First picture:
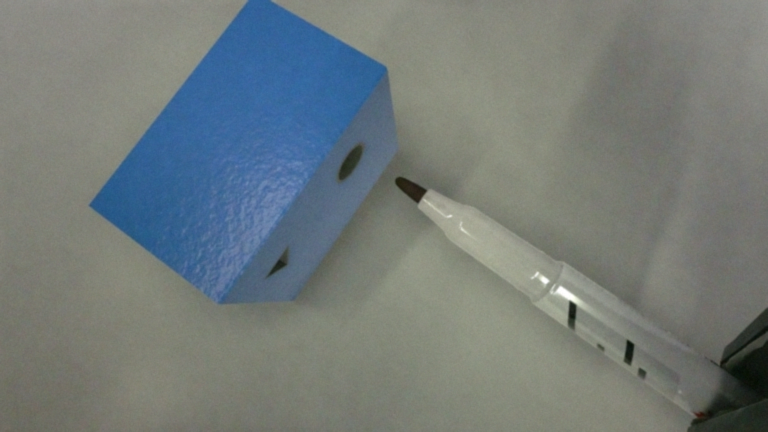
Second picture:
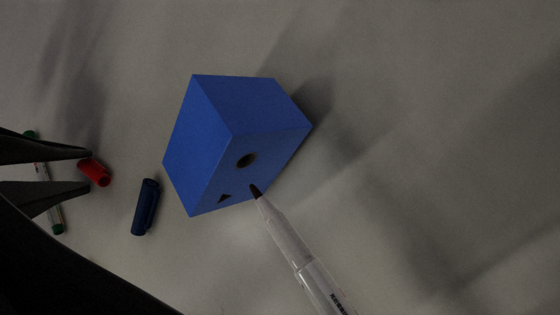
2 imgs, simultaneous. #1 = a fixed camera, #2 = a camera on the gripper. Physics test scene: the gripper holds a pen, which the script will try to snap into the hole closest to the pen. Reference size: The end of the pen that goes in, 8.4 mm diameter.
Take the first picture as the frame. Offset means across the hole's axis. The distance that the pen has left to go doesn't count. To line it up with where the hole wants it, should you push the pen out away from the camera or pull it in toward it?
Push out
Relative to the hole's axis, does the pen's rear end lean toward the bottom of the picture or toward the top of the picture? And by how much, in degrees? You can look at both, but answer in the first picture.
2° down
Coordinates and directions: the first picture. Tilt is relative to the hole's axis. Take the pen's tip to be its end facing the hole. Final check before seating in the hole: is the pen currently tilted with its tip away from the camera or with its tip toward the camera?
It is tilted with its tip 3° toward the camera.
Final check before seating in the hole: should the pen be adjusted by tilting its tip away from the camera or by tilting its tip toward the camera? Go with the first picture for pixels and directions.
It should be adjusted by tilting its tip 3° away from the camera.
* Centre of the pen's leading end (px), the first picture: (395, 178)
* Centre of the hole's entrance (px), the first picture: (350, 162)
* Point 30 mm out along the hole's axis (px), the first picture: (465, 235)
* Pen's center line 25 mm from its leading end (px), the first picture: (498, 249)
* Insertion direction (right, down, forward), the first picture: [-0.83, -0.54, 0.18]
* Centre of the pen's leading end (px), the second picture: (250, 184)
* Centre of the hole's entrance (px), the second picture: (246, 160)
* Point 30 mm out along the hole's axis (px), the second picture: (285, 220)
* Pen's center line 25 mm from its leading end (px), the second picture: (287, 238)
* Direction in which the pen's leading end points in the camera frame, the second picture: [-0.57, -0.75, 0.34]
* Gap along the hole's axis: 12 mm
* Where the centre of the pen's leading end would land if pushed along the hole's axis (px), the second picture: (235, 161)
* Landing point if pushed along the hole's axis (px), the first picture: (349, 149)
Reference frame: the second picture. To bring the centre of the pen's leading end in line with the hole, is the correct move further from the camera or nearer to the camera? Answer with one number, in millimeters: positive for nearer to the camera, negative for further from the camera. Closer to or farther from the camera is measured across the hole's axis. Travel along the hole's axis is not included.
-5
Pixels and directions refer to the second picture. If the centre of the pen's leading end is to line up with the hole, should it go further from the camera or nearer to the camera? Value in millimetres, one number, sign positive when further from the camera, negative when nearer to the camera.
5
